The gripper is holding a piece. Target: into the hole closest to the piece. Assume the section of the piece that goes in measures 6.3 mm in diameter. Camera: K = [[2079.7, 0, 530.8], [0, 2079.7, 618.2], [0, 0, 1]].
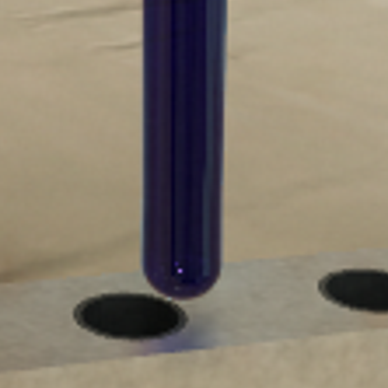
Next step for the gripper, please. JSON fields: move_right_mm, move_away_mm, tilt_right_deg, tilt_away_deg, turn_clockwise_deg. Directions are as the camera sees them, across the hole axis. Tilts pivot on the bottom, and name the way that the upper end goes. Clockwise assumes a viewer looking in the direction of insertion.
{"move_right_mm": -3.9, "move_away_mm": -2.0, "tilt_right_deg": 1, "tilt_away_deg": 1, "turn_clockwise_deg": 0}

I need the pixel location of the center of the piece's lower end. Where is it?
[181, 296]

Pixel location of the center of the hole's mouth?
[130, 316]

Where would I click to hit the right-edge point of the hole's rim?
[179, 318]

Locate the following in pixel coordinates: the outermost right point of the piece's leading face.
[216, 298]

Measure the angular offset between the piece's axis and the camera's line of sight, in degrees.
65°

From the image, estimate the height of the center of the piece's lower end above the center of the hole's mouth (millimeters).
1 mm

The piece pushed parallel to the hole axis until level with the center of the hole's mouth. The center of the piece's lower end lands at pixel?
[180, 307]
